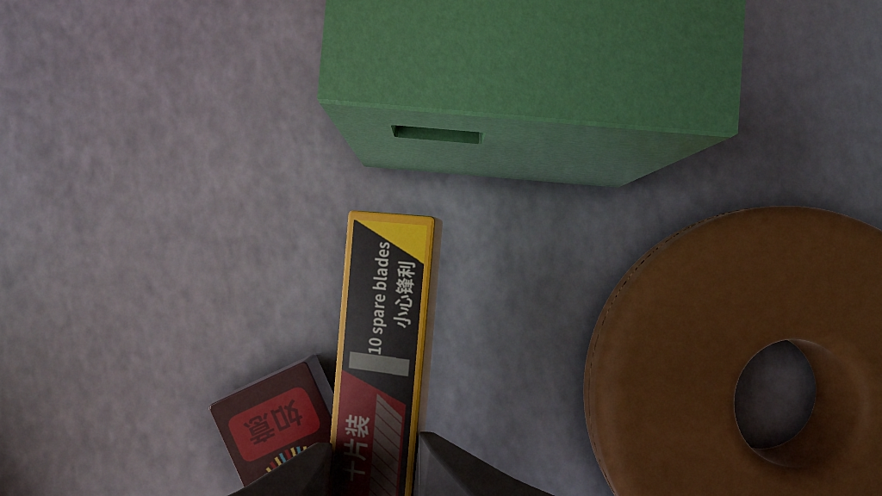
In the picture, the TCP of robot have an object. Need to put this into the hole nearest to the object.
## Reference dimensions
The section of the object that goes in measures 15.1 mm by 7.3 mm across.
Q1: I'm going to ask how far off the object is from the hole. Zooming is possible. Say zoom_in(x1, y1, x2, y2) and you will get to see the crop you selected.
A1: zoom_in(120, 0, 610, 490)
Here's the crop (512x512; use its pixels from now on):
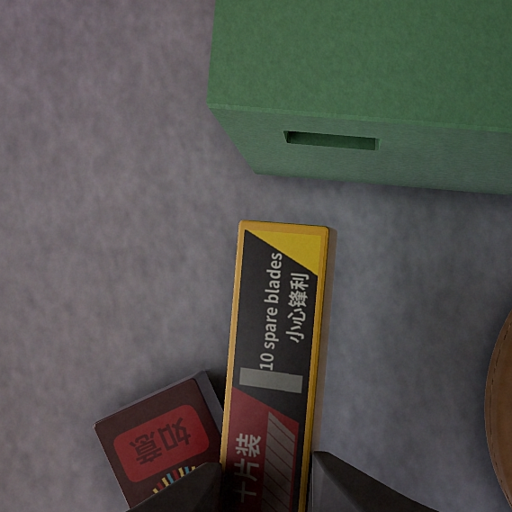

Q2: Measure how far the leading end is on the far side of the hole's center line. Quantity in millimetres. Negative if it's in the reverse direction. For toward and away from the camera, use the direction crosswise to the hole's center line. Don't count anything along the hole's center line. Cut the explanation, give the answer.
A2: -0.3

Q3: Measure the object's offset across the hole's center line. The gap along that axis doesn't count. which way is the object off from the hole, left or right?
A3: left

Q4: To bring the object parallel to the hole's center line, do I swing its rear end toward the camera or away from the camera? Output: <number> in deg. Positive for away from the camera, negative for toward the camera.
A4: -4

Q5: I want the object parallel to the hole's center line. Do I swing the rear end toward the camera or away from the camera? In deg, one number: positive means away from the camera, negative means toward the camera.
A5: -4

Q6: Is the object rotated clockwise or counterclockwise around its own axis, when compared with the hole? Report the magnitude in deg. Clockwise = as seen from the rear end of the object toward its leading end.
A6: 11 degrees counterclockwise

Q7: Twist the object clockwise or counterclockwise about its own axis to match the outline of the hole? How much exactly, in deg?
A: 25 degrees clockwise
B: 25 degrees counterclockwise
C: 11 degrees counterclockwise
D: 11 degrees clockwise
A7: D

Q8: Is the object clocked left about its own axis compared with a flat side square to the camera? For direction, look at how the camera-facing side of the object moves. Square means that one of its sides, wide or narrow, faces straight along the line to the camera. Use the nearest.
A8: yes

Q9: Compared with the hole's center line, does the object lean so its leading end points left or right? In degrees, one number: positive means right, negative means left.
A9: 0
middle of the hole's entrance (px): [332, 141]
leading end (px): [289, 223]
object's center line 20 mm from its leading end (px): [279, 344]
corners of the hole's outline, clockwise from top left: [282, 130], [382, 138], [378, 150], [286, 143]
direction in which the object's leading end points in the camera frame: [0.08, -1.00, -0.02]
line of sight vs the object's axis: 88 degrees
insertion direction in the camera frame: [0.08, -1.00, 0.04]
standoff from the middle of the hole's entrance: 14.5 mm
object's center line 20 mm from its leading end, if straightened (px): [279, 345]
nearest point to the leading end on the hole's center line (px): [325, 227]
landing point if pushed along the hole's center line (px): [296, 137]
